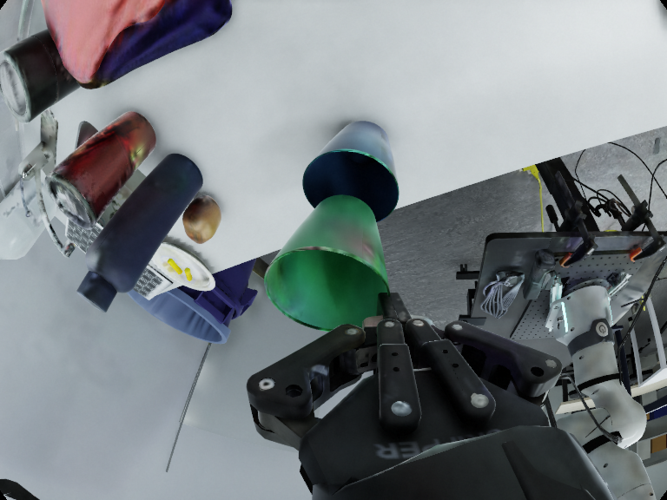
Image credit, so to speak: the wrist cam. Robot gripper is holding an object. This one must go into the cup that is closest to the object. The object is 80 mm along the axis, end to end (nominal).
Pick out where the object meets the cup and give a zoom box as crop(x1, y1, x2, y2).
crop(230, 40, 530, 340)
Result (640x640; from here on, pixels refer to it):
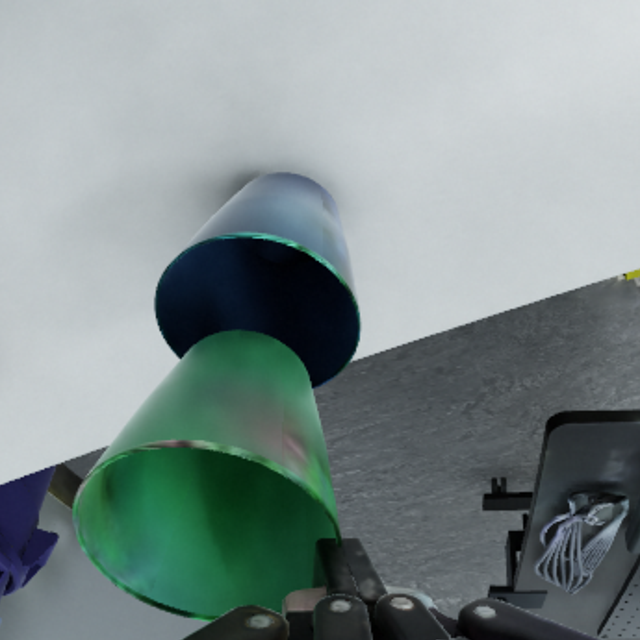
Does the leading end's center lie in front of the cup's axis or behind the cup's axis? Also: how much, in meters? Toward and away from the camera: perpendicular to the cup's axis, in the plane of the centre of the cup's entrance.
behind, 0.020 m
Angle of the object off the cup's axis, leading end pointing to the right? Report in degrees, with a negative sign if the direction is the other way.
-1
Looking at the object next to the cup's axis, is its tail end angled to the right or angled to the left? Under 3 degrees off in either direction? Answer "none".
none
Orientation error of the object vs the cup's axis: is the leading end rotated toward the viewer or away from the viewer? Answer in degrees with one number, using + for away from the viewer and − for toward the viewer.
11
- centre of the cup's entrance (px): [255, 324]
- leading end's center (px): [243, 388]
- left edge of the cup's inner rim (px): [157, 298]
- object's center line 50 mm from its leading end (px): [222, 477]
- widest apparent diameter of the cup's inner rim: 203 px
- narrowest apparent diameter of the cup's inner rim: 153 px
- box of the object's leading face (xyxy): [176, 329, 311, 439]
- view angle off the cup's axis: 41 degrees
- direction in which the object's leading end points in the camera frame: [0.16, -0.65, 0.74]
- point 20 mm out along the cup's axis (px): [245, 359]
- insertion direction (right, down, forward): [0.21, -0.77, 0.60]
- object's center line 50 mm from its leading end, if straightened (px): [214, 494]
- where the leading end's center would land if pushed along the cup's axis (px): [250, 361]
